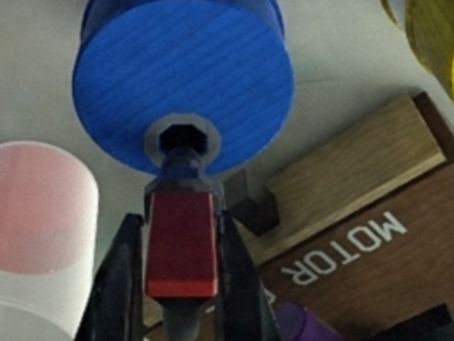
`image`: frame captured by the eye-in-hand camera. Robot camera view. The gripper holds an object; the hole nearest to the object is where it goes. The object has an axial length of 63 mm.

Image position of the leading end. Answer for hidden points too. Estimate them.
(182, 160)

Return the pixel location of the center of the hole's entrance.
(182, 144)

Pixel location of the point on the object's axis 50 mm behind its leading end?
(181, 286)

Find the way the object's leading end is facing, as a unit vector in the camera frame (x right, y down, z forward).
[0.00, -0.45, 0.89]

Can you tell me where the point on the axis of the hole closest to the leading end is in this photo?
(182, 150)

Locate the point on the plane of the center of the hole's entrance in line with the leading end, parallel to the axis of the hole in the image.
(182, 154)

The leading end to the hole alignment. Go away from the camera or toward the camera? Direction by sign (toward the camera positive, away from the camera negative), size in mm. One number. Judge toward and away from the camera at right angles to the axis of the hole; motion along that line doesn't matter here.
+3.6

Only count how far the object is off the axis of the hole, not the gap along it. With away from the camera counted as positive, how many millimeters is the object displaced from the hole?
3.6 mm

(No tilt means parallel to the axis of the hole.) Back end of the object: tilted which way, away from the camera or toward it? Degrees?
Toward the camera, 10°

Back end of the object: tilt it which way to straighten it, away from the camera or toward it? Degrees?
Away from the camera, 10°
